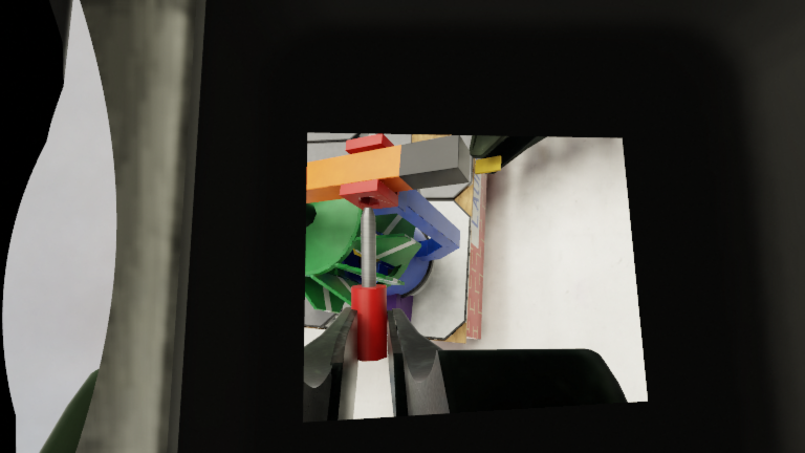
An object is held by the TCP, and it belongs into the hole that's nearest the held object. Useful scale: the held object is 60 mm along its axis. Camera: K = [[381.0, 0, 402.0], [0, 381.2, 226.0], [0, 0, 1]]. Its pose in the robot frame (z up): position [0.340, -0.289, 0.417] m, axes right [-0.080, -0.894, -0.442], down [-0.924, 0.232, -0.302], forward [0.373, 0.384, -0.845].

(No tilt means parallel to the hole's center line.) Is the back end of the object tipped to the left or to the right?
right

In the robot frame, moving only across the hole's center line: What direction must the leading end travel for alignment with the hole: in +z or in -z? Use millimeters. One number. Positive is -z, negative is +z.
2.4

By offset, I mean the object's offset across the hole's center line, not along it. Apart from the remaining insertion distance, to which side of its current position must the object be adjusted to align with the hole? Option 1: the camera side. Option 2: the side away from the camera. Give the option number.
2

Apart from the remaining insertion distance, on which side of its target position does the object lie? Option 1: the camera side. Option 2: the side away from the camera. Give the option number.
1

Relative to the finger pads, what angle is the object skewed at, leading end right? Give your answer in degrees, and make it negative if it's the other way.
0

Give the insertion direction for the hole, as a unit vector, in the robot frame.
[0.99, -0.17, 0.01]

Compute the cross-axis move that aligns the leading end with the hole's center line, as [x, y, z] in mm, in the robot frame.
[0.3, 1.5, -2.4]

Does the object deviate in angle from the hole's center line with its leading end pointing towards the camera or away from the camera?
towards

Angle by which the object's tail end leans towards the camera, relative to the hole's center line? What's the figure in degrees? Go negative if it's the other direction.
-15

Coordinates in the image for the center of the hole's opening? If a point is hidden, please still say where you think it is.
[368, 201]

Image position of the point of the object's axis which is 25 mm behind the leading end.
[368, 268]

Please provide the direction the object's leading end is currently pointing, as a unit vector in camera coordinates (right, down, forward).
[-0.01, -1.00, 0.03]

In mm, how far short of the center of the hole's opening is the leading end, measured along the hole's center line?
3.9 mm

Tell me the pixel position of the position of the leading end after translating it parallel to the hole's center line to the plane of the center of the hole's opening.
[369, 198]

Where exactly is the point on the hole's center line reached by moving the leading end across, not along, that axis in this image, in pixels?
[368, 209]

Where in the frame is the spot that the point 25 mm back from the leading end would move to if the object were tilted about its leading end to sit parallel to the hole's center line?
[361, 267]
